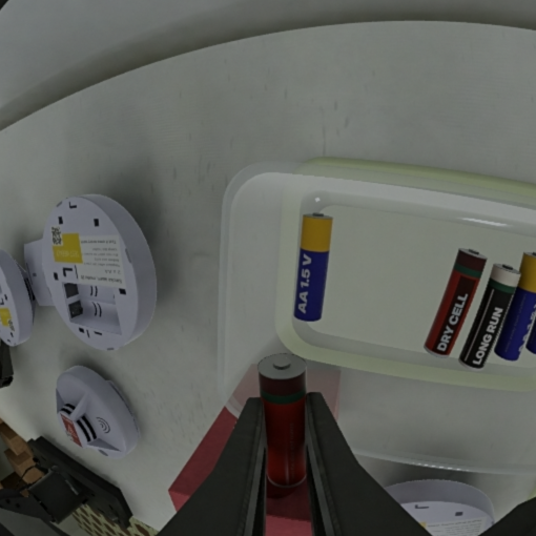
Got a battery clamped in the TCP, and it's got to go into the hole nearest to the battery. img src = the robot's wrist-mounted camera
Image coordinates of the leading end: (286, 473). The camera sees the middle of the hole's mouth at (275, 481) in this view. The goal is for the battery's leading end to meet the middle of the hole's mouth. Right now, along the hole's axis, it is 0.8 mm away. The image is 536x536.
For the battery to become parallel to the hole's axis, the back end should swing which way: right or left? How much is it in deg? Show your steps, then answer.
Leading end at (286, 473)
50 mm back along its center line: (281, 362)
If it were straight, that would be at (282, 360)
The difference has a component of 0.8 px left
At about 3.52 px/mm, that's 0.8 / 3.52 = 0.2 mm
Its back end leans asin(0.2 / 50) = 0° that way
Final answer: 0°
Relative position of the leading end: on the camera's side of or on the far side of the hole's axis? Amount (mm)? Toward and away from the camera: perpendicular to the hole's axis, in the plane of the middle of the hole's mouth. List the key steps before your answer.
Leading end at (286, 473), hole at (275, 481)
Gap along the axis ≈ 0.8 mm
Pushed straight in, it lands at (286, 475)
Its miss has a component of 5.3 px away from the camera
Scale that way ≈ 1.99 px/mm
Offset = 5.3 / 1.99 = 2.7 mm
Final answer: Far side, 2.7 mm
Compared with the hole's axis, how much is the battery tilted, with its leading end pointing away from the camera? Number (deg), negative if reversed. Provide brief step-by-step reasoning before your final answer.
Leading end at (286, 473)
50 mm back along its center line: (281, 362)
If it were straight, that would be at (282, 360)
The difference has a component of 2.0 px towards the camera
At about 1.74 px/mm, that's 2.0 / 1.74 = 1.1 mm
Its back end leans asin(1.1 / 50) = 1° that way, so its leading end points away from the camera
Final answer: 1
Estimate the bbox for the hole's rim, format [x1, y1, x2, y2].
[251, 464, 299, 498]
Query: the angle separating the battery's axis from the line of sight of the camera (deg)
39°
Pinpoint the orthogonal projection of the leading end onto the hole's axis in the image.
(275, 479)
